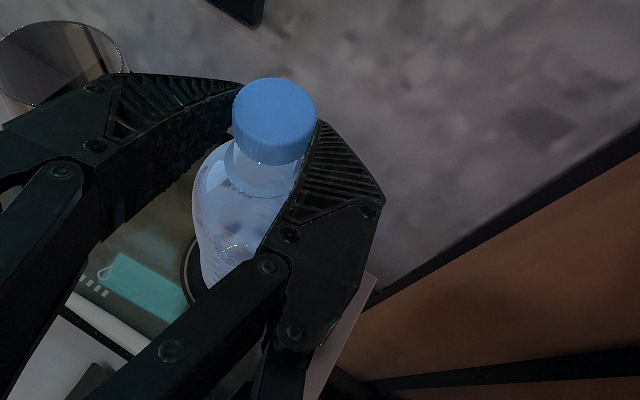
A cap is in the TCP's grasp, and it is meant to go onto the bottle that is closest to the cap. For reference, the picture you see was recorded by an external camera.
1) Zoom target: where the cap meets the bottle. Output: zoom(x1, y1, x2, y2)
zoom(200, 50, 330, 180)
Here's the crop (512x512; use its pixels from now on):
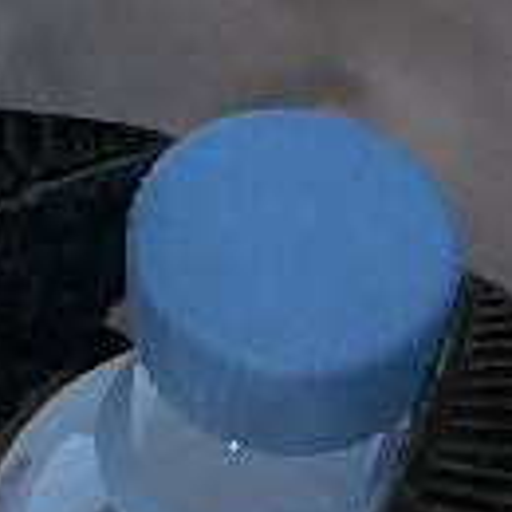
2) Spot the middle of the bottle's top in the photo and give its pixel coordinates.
[264, 390]
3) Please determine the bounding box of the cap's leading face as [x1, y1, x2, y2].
[130, 196, 442, 457]
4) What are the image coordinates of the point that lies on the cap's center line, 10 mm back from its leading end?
[295, 259]
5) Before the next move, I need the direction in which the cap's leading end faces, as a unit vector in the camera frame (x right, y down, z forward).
[-0.16, 0.42, 0.89]
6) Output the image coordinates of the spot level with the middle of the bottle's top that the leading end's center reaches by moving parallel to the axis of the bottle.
[282, 351]
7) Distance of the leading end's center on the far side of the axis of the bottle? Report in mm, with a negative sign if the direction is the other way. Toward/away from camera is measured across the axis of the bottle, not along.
5.1
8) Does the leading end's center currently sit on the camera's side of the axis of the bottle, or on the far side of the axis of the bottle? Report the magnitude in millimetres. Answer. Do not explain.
5.1 mm to the far side
